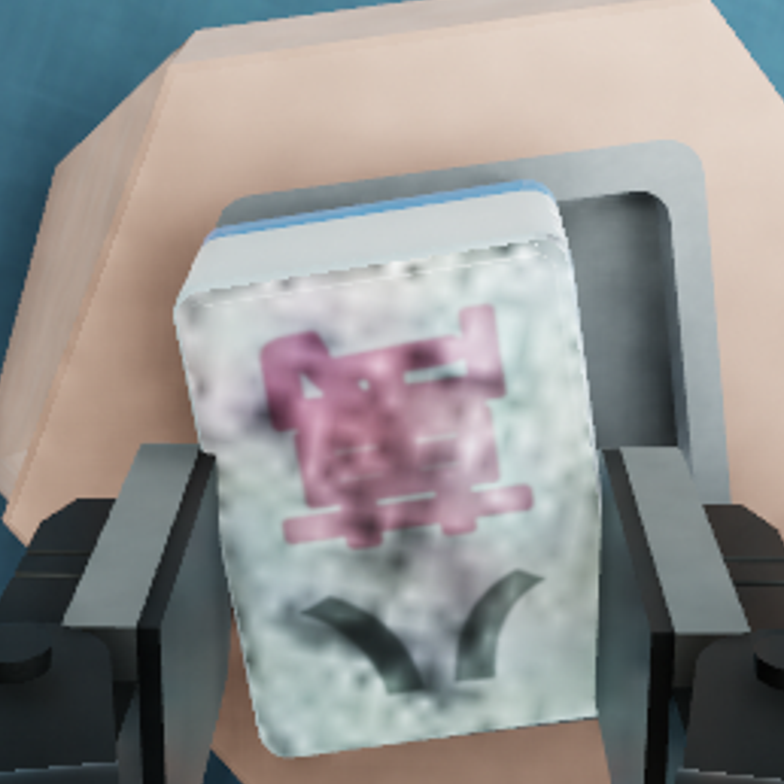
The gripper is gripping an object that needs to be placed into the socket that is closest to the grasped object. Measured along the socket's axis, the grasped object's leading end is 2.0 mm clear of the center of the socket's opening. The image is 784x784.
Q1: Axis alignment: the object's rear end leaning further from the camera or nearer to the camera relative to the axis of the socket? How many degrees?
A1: nearer, 1°
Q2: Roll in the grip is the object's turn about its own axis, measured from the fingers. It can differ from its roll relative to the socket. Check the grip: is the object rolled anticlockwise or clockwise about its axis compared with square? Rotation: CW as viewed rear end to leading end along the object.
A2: anticlockwise
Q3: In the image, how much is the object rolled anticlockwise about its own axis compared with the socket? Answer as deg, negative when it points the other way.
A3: 1
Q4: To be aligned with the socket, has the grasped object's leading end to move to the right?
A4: yes
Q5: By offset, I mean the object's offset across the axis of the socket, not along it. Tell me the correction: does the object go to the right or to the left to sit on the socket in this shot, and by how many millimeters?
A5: To the right, 7.7 millimeters
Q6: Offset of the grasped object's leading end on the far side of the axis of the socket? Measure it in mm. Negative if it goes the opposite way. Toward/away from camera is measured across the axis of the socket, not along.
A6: -4.9
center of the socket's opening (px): (493, 461)
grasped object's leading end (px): (410, 422)
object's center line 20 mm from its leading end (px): (408, 506)
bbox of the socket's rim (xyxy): [254, 186, 714, 710]
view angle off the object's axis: 20°
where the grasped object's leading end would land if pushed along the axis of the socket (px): (411, 415)
